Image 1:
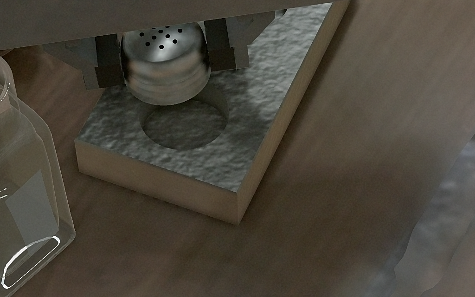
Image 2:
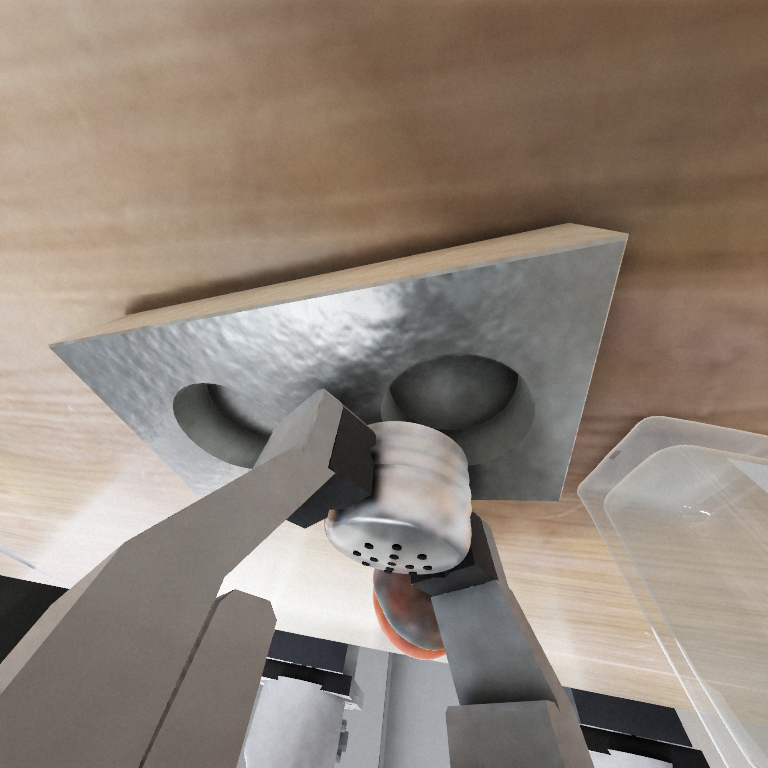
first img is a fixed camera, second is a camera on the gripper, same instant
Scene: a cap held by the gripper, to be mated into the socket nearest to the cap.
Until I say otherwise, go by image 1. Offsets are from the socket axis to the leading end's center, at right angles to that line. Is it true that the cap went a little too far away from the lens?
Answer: Yes
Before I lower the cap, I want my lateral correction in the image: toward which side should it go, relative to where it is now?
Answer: The right.
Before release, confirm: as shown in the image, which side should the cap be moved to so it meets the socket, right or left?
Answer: Right
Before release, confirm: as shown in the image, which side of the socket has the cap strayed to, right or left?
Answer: Left
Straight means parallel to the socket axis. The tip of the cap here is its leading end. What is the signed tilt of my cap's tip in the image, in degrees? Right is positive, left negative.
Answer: 3.1°
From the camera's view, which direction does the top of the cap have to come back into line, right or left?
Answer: Right
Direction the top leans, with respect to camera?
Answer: Away from the camera.
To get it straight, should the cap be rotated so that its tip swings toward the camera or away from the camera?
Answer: Away from the camera
